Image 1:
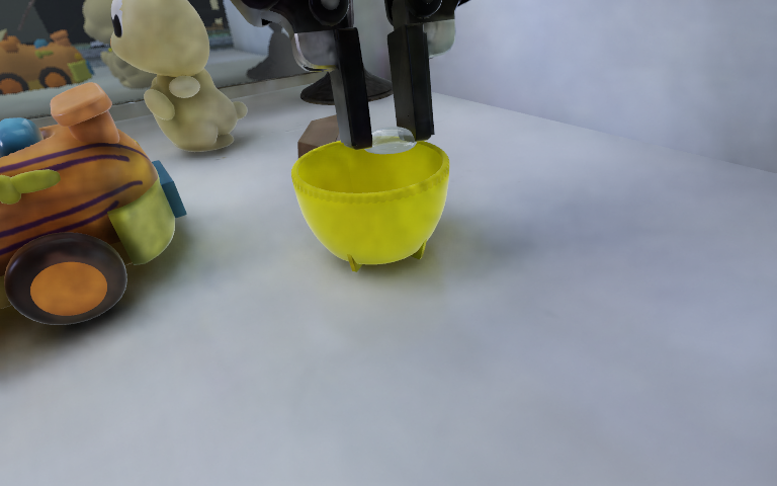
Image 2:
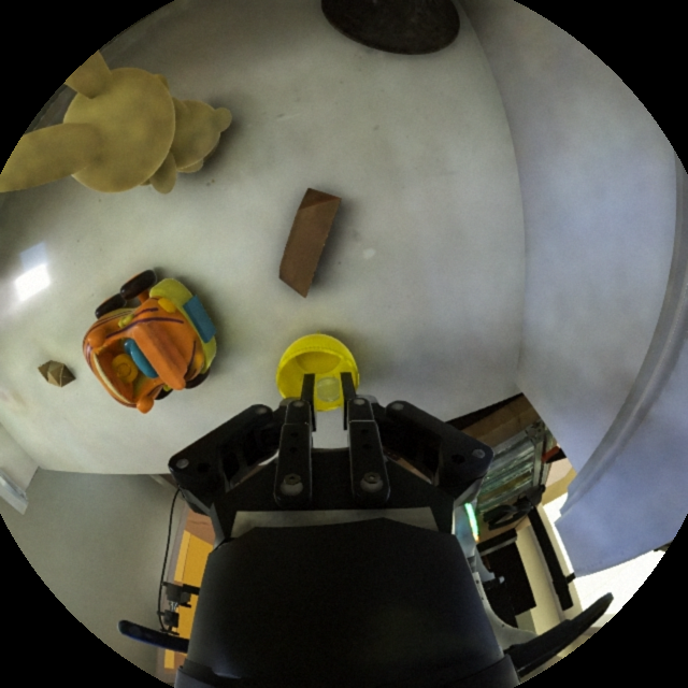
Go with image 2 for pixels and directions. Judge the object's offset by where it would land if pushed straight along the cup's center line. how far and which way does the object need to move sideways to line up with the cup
8 mm left
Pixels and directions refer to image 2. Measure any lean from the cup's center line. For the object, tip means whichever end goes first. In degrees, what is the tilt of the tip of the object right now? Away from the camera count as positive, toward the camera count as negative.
+6°
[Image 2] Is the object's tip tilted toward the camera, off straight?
No.
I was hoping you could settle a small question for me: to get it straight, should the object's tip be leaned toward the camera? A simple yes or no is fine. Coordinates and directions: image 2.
Yes
